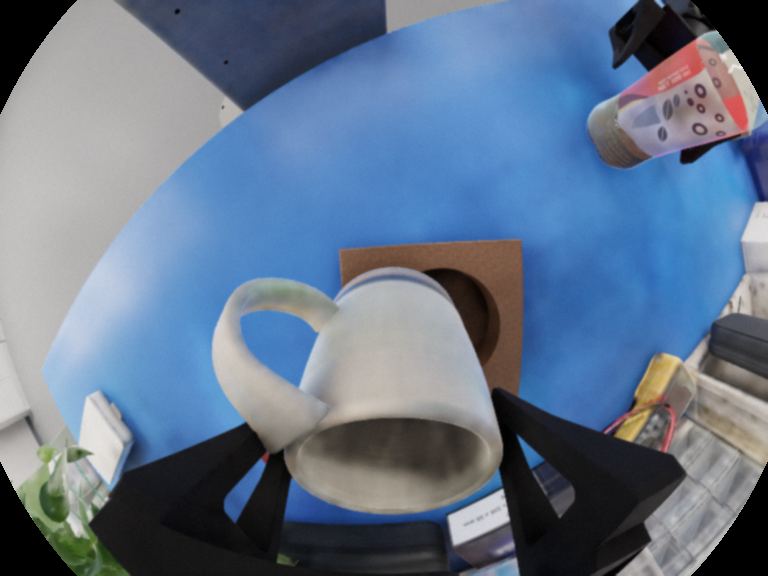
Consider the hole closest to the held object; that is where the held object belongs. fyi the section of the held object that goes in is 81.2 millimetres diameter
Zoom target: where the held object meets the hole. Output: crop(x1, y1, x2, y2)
crop(210, 230, 540, 560)
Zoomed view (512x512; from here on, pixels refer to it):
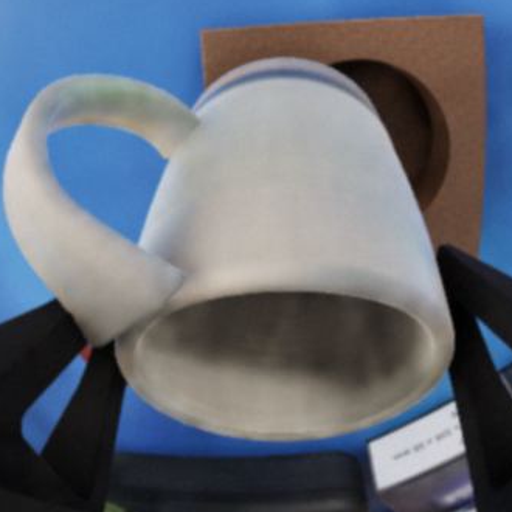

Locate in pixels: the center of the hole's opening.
[359, 155]

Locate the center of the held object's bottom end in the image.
[283, 155]

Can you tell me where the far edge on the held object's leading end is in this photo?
[312, 229]

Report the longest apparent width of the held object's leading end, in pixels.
201 px

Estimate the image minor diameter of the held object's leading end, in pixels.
175 px

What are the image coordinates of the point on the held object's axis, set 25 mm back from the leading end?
[285, 190]

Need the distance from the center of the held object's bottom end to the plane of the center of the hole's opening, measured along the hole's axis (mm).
13 mm

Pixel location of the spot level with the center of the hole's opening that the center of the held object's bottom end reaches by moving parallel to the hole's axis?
[283, 147]

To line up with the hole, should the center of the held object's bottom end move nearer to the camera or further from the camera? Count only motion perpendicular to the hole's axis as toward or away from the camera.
further

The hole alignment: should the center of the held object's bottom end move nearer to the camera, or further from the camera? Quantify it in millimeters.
further, 14 mm

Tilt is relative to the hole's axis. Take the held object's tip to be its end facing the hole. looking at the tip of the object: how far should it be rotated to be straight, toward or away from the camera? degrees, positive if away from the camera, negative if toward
+15°

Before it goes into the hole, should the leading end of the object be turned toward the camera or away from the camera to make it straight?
away
